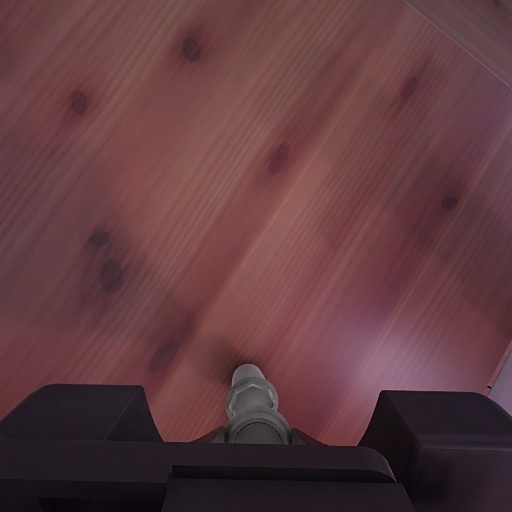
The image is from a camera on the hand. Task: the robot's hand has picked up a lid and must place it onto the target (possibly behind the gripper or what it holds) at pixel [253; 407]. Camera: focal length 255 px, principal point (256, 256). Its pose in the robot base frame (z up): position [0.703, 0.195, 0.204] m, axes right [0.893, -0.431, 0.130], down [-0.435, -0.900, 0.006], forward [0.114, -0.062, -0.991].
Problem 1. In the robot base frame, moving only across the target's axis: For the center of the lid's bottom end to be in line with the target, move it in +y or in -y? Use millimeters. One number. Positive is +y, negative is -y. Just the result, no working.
-2.3
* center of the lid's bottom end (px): (258, 440)
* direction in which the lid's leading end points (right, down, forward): [0.01, 0.08, 1.00]

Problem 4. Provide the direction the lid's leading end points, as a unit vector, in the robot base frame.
[0.09, -0.14, -0.99]

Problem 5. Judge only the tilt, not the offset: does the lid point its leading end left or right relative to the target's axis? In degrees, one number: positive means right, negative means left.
7

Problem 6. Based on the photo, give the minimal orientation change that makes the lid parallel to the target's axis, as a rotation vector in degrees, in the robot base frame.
[8, 5, 0]

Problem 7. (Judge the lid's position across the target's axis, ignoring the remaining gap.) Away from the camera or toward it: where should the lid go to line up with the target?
Away from it

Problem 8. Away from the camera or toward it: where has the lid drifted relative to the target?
Toward it
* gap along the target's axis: 32.8 mm

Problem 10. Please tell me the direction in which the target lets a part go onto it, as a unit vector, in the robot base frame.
[0.00, 0.00, -1.00]
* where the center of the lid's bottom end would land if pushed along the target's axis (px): (251, 404)

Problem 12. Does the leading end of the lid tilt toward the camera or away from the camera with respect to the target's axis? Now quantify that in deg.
away, 7 degrees

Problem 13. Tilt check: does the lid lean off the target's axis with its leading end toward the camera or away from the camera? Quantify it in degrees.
away, 7 degrees
